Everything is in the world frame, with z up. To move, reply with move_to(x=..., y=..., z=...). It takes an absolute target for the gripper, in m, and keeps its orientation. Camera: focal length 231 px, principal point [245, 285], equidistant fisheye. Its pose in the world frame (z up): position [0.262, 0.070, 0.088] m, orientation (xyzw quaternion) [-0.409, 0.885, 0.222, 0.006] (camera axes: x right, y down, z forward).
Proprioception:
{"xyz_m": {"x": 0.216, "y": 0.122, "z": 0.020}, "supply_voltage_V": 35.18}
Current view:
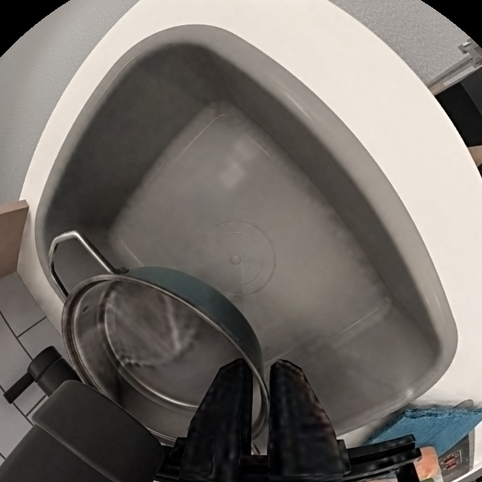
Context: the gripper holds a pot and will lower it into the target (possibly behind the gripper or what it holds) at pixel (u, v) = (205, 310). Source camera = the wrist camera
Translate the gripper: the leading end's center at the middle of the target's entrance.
move_to(x=0.220, y=0.095, z=0.015)

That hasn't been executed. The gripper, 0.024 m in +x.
move_to(x=0.240, y=0.122, z=0.020)
